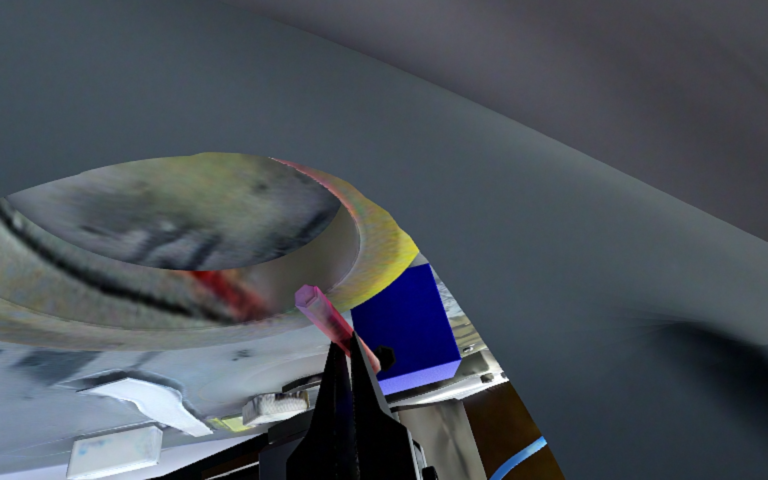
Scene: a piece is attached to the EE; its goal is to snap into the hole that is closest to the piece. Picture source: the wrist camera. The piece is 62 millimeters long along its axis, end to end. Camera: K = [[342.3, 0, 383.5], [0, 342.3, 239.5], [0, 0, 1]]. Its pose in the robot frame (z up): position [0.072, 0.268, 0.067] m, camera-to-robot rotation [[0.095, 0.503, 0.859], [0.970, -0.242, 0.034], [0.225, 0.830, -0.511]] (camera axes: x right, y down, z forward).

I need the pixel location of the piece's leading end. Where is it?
[373, 367]
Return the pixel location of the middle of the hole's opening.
[383, 358]
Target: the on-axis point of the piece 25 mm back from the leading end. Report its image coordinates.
[352, 345]
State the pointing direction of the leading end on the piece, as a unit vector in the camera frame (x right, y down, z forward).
[0.25, 0.58, 0.77]
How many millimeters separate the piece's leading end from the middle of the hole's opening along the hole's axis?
Hard to tell from nearly end-on: roughly 0 to 6 mm. A look from the side would help.
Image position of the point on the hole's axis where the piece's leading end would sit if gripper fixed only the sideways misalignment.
[382, 357]
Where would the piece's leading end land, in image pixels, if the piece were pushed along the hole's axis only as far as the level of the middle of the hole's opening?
[373, 368]
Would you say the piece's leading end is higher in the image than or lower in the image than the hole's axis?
lower
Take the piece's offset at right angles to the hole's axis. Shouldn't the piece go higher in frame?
Yes
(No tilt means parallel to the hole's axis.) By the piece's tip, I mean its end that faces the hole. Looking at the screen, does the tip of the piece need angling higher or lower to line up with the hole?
Higher
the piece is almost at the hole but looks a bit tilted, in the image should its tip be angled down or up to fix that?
its tip should be angled up.
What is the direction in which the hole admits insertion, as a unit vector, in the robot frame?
[1.00, 0.00, 0.00]
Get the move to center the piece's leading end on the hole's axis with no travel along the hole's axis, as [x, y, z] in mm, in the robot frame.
[0.0, 4.5, -3.1]
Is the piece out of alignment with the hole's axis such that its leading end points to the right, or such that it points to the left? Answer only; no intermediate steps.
right
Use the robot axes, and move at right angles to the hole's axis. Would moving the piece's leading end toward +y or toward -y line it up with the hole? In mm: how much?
+y, 4.5 mm
